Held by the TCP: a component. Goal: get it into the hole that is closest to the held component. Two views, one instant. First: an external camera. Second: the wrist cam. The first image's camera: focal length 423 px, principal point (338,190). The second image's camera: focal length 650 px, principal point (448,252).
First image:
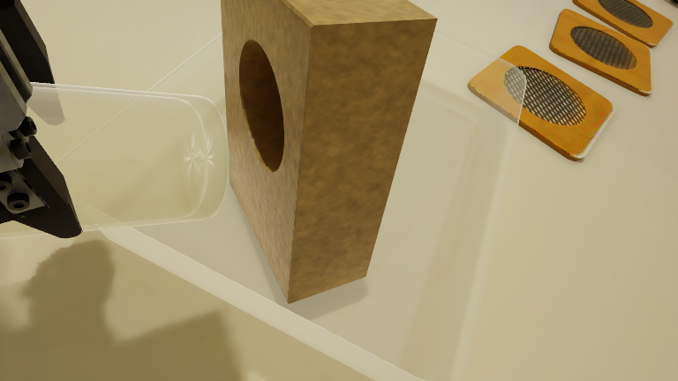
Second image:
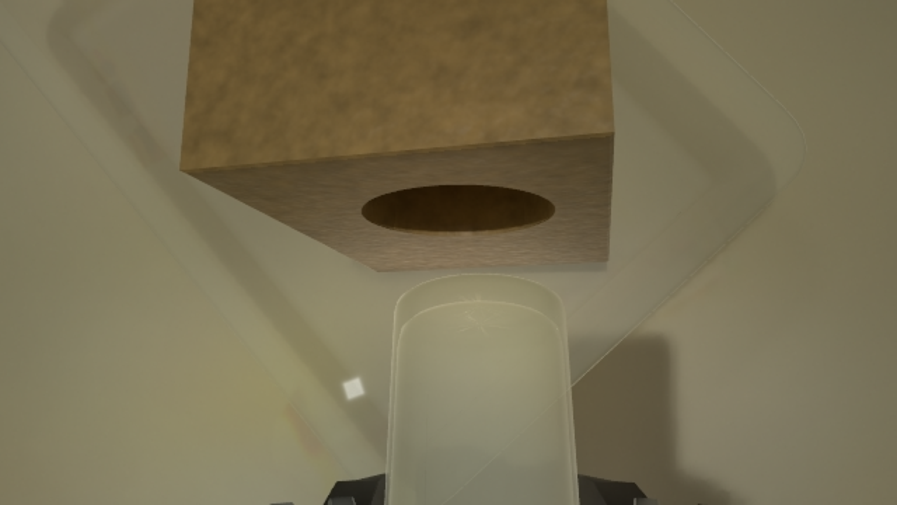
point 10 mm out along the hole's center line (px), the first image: (240,111)
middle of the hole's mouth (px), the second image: (458,214)
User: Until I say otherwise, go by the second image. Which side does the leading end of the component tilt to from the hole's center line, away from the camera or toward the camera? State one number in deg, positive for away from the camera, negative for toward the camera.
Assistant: 14
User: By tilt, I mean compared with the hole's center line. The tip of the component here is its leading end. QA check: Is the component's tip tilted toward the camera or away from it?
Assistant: The tip is tilted 14° away from the camera.
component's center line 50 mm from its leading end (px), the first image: (96,159)
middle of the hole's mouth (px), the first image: (259,108)
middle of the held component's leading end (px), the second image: (479,303)
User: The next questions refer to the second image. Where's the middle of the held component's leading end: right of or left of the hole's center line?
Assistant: right
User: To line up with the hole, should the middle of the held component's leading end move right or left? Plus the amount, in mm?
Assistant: left, 7.2 mm
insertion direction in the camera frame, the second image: [0.00, -0.98, 0.21]
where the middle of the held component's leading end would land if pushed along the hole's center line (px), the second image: (478,229)
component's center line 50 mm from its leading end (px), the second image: (480,442)
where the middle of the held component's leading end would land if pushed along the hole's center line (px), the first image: (260,149)
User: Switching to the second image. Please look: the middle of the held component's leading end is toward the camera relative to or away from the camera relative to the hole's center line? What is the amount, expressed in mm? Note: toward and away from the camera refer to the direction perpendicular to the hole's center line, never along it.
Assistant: away, 22.7 mm
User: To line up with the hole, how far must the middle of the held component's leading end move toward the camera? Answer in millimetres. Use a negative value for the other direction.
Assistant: 22.7
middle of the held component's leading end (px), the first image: (208,158)
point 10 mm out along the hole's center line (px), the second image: (458,242)
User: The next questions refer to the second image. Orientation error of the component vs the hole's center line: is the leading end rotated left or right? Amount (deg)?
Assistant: 0°
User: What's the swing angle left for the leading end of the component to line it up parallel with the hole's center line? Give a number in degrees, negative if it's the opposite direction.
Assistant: 0
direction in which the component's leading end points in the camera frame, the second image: [0.01, -0.90, 0.44]
